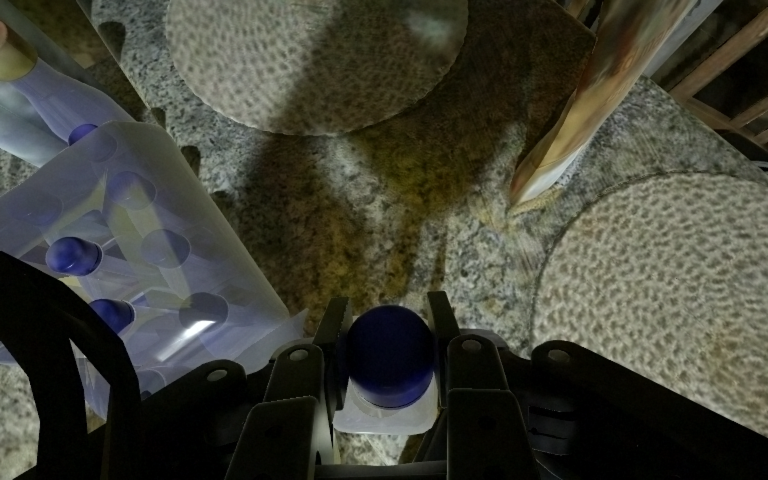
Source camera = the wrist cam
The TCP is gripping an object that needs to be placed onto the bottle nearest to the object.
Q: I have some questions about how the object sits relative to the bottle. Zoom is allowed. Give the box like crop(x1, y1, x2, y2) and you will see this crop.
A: crop(300, 270, 500, 470)
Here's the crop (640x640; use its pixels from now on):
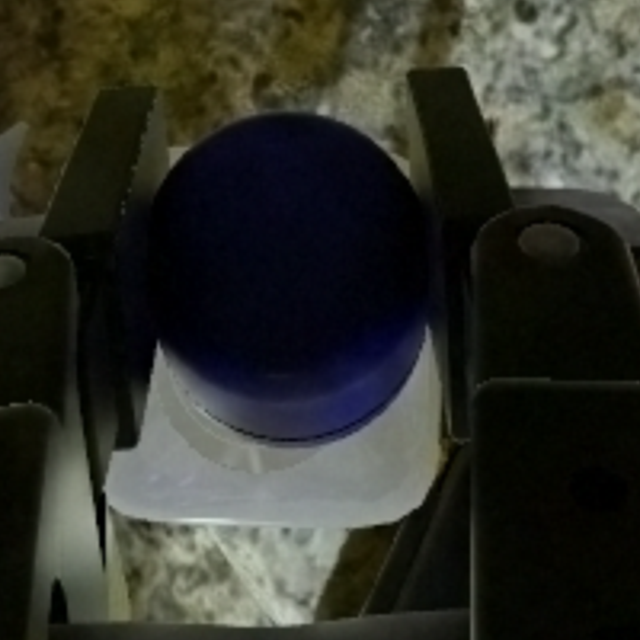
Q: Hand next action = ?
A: Swing the object's back end 4 degrees right and 23 degrees down in the image, pivoting on its leading end. Move the object 4.3 mm left and 7.3 mm down in the image. Then guide it straight on.
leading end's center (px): [293, 302]
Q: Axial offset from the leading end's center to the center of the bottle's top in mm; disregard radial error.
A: Can't tell exactly when looking along the axis: roughly 7 to 22 mm. A look from the side would settle it.
